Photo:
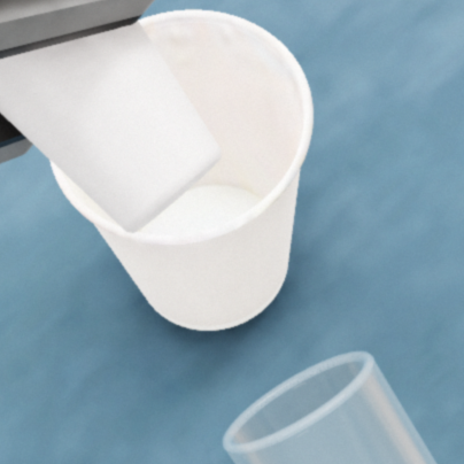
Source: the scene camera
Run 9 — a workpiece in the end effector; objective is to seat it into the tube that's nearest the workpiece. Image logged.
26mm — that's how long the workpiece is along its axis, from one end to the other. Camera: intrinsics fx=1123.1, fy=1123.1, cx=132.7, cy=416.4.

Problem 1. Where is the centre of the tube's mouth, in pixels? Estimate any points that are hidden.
[294, 397]

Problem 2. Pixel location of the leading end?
[177, 195]

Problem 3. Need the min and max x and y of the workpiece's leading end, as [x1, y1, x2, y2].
[129, 153, 225, 236]

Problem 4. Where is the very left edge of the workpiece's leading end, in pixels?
[129, 236]

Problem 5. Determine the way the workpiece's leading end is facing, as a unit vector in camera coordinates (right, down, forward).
[0.65, 0.76, 0.07]

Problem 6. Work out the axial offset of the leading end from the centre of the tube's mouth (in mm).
28 mm

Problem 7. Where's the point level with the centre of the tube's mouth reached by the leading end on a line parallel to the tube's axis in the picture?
[294, 384]

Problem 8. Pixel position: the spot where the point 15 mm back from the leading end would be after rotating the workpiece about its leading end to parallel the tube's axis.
[110, 88]

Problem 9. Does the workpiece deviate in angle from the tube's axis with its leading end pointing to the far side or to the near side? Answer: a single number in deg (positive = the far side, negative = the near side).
-6

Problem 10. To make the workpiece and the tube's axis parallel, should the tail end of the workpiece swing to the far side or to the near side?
Near side

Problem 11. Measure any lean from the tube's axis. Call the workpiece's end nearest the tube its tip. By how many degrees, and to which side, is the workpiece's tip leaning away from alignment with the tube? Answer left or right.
8 degrees, right

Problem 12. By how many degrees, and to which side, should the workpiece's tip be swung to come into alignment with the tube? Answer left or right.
8 degrees, left

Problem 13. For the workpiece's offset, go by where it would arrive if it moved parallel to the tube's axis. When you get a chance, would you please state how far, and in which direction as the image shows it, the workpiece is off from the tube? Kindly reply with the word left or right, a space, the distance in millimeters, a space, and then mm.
right 1 mm

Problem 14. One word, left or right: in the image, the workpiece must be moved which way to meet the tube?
left

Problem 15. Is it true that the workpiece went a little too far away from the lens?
Yes

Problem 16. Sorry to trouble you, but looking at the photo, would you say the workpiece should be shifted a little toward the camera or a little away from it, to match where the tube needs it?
toward
